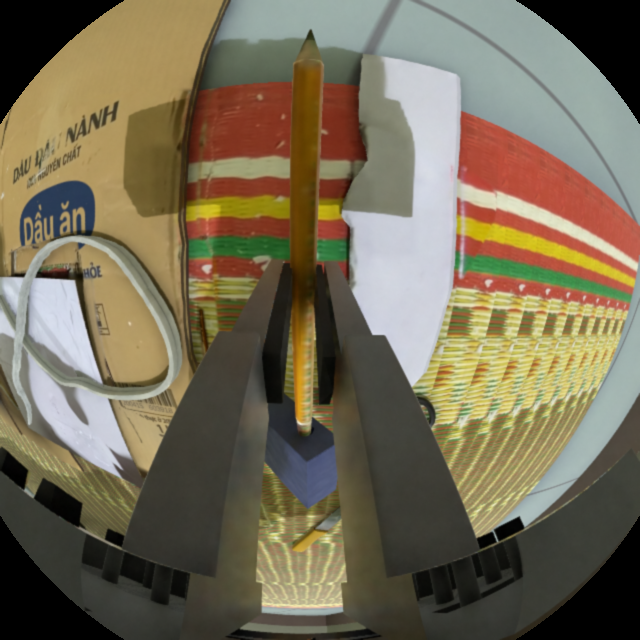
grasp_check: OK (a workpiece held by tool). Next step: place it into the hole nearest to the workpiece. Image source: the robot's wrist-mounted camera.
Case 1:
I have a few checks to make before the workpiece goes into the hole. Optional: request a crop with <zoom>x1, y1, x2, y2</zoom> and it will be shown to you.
<zoom>240, 380, 340, 480</zoom>
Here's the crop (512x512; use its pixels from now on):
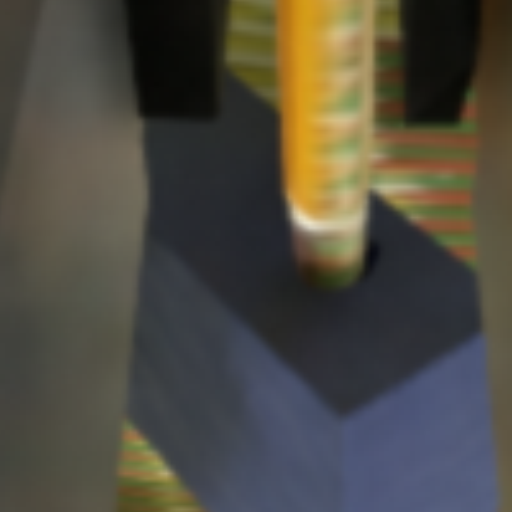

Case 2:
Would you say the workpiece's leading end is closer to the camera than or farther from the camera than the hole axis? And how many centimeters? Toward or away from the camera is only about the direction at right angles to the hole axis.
Closer, 0.21 cm

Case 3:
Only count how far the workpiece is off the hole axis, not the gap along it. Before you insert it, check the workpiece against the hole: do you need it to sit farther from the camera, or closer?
Farther

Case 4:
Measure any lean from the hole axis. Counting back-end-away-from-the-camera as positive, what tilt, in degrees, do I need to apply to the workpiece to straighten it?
12 degrees

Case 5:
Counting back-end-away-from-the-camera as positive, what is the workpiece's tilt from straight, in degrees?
-12 degrees

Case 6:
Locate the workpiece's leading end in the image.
(329, 266)

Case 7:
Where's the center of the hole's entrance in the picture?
(336, 255)

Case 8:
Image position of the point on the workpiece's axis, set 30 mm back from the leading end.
(326, 79)

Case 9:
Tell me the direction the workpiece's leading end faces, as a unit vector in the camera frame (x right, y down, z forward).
[-0.04, 0.83, 0.55]

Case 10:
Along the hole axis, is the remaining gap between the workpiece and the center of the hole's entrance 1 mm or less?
Yes

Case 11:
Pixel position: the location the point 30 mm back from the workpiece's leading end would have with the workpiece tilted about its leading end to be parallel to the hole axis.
(326, 28)

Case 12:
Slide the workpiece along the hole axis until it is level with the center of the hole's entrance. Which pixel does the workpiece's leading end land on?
(329, 269)
